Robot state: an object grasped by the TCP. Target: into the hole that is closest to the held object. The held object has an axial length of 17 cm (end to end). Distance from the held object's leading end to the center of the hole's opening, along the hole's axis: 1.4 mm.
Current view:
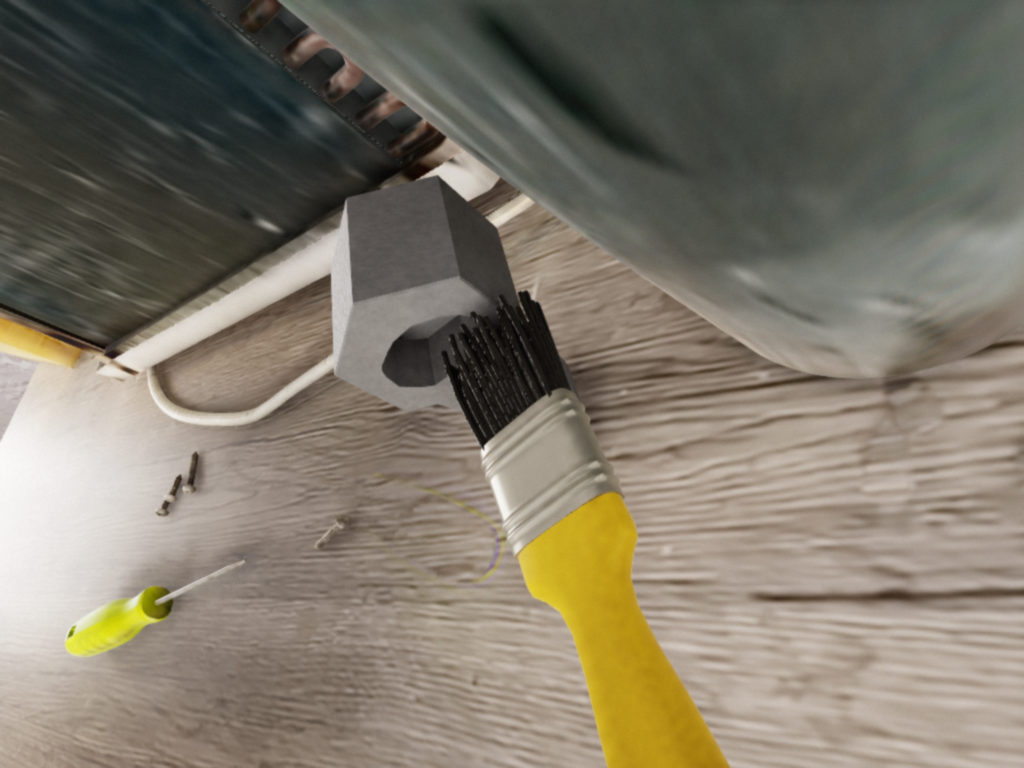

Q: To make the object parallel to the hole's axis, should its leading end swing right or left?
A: Right
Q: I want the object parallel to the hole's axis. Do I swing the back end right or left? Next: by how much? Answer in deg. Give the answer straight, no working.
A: 6.0 degrees left
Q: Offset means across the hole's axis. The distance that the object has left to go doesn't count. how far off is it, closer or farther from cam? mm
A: closer, 5 mm
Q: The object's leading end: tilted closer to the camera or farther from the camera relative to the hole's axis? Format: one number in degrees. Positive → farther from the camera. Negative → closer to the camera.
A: +0.5
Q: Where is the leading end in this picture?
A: [488, 330]
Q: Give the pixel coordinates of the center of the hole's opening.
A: [430, 352]
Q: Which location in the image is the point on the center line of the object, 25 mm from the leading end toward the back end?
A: [518, 405]
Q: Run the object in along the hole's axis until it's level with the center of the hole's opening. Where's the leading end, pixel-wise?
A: [487, 326]
